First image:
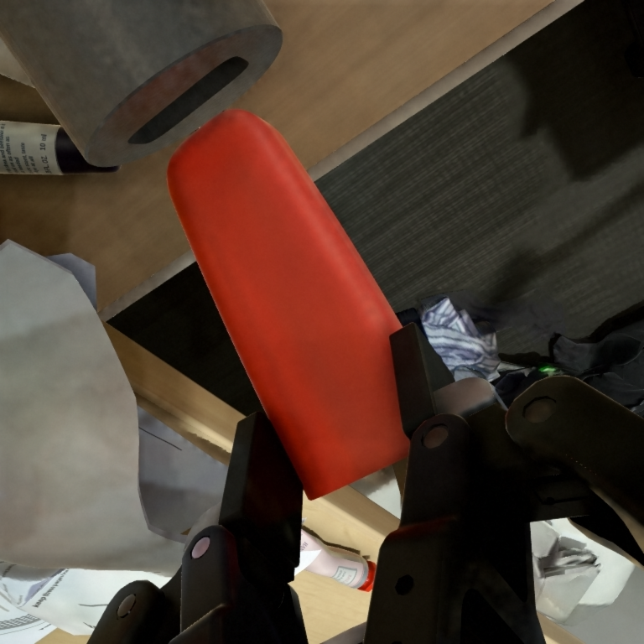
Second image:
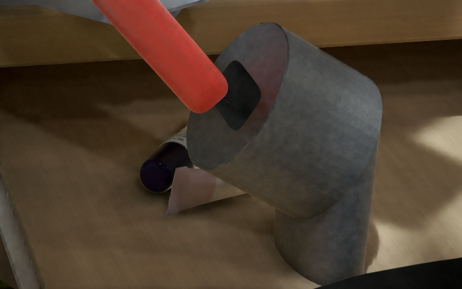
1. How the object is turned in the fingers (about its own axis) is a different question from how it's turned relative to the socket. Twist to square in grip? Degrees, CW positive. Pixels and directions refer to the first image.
+3°
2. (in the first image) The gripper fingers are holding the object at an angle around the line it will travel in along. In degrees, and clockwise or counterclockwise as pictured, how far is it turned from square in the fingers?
3 degrees, counterclockwise
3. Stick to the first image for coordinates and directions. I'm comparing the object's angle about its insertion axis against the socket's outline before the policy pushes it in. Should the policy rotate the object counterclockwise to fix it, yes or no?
No.
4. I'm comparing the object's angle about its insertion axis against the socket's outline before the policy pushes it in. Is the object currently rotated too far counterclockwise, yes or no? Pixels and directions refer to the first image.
Yes.
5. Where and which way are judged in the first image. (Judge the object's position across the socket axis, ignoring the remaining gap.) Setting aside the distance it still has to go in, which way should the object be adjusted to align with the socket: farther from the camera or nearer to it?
Nearer
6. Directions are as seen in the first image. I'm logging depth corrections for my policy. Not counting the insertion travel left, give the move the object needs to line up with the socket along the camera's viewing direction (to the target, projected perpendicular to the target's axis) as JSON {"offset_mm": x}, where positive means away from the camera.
{"offset_mm": -6.1}
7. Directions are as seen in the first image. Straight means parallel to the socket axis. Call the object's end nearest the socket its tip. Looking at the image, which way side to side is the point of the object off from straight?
Right
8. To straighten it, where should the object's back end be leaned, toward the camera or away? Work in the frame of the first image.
It should be leaned away from the camera.
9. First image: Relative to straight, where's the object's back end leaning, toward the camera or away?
It's leaning toward the camera.
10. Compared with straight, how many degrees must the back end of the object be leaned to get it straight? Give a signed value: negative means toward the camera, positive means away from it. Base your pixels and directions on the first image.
+17°
